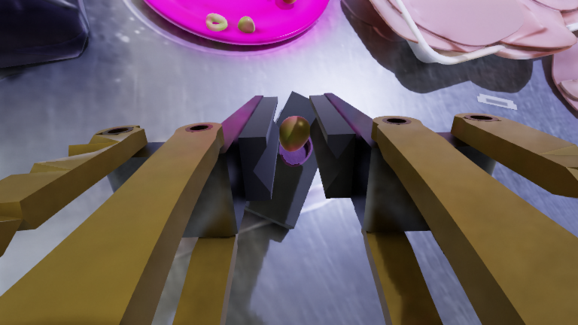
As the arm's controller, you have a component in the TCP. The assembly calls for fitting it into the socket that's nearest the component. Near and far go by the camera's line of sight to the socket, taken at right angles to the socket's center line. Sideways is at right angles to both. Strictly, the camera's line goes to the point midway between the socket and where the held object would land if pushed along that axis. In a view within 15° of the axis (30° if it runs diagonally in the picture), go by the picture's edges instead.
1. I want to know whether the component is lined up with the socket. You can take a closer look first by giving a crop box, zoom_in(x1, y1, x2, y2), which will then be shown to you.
zoom_in(240, 100, 340, 200)
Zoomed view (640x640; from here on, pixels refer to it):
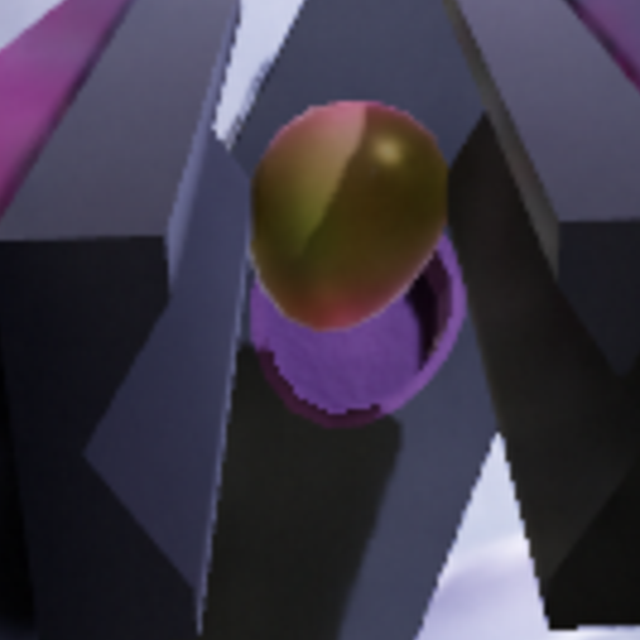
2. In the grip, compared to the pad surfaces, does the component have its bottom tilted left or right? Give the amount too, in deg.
Left, 11 deg
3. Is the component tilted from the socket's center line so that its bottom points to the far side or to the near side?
Far side
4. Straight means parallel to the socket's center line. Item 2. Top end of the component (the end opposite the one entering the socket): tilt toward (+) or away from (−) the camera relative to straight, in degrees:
8°
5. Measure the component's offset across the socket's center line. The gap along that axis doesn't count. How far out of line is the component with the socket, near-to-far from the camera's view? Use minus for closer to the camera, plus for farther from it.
-3 mm
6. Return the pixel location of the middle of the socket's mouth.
x=359, y=310
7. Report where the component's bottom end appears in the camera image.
x=343, y=222
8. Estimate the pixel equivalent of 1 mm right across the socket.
9.9
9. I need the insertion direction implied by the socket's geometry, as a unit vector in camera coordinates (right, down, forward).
[-0.16, 0.28, 0.94]
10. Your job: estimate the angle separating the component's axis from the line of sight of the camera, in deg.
18 deg
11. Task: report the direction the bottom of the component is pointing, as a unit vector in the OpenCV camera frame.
[-0.16, 0.13, 0.98]
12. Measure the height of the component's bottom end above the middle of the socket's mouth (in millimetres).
22 mm
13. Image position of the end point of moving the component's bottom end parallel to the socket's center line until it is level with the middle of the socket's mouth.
x=303, y=309
